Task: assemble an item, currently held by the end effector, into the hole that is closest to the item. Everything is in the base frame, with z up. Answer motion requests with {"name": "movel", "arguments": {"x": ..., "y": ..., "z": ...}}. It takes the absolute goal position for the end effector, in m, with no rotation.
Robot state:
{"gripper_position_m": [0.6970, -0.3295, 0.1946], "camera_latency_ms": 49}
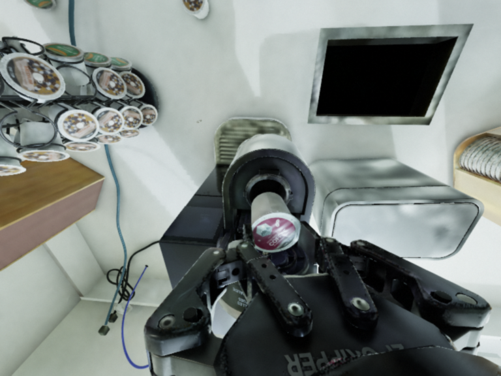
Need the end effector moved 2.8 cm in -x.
{"name": "movel", "arguments": {"x": 0.6690, "y": -0.3295, "z": 0.1946}}
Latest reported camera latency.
49 ms
